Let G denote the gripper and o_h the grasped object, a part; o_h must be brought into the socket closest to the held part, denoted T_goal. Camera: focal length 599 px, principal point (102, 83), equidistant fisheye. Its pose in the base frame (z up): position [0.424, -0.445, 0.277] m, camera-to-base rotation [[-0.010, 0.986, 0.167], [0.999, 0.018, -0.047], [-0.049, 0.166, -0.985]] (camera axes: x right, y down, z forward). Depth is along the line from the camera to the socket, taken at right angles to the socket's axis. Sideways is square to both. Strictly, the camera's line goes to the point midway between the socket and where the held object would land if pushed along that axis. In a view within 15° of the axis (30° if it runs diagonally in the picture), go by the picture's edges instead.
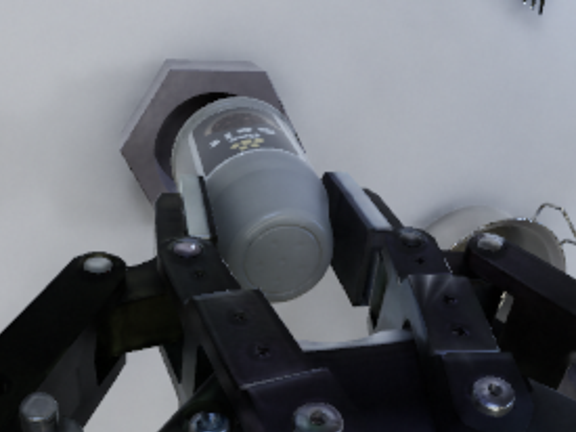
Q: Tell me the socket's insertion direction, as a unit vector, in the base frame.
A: [0.00, 0.00, -1.00]
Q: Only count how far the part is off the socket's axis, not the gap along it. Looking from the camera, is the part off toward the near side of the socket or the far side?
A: Near side
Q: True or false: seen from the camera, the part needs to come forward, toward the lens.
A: False
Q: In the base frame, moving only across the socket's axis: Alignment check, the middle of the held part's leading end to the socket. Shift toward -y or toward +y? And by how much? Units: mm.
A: 2.3 mm -y
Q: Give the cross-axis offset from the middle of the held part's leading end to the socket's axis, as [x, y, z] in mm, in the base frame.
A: [7.6, -2.3, 0.0]
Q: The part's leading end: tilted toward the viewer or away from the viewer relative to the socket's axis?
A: Toward
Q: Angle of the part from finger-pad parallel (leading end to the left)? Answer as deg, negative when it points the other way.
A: 0
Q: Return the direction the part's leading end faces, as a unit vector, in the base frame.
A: [-0.07, -0.01, -1.00]
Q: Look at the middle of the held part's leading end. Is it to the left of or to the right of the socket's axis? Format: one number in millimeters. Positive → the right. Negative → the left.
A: +5.7
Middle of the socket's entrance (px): (214, 152)
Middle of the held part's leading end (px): (234, 158)
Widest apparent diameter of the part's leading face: 128 px
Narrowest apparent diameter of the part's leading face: 117 px
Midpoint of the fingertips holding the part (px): (259, 203)
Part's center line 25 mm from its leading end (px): (248, 186)
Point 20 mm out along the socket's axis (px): (221, 167)
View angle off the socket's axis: 18 deg
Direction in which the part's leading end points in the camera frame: [0.04, -0.23, 0.97]
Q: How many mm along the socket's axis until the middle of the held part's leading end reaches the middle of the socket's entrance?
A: Unclear at this size: roughly 21 to 46 mm. A closer look would settle it.
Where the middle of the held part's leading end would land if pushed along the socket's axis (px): (221, 134)
